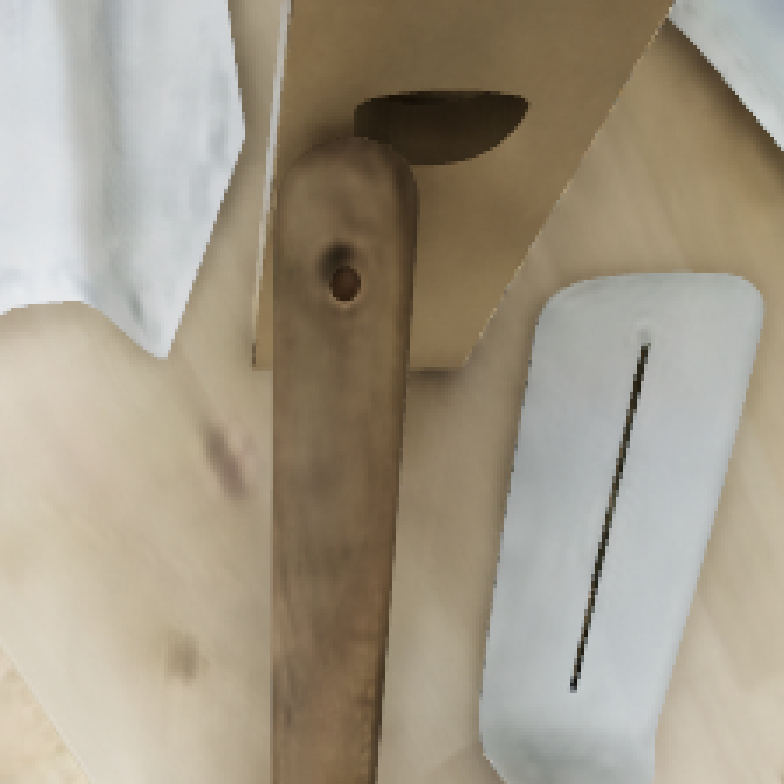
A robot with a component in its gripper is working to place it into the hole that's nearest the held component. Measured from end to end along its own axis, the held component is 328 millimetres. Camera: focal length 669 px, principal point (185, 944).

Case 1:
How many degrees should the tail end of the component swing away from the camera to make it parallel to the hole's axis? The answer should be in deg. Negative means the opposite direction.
1

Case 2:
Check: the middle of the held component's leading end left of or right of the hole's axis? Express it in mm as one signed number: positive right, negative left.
-16

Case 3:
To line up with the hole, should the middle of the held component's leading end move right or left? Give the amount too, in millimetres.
Right, 16 mm
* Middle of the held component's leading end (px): (345, 161)
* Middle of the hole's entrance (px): (434, 129)
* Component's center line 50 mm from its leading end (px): (334, 446)
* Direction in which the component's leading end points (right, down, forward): [0.00, -0.98, -0.18]
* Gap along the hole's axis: 2 mm
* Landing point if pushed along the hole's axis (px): (346, 147)
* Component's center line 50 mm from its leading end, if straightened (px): (332, 448)
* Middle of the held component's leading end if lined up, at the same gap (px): (433, 143)
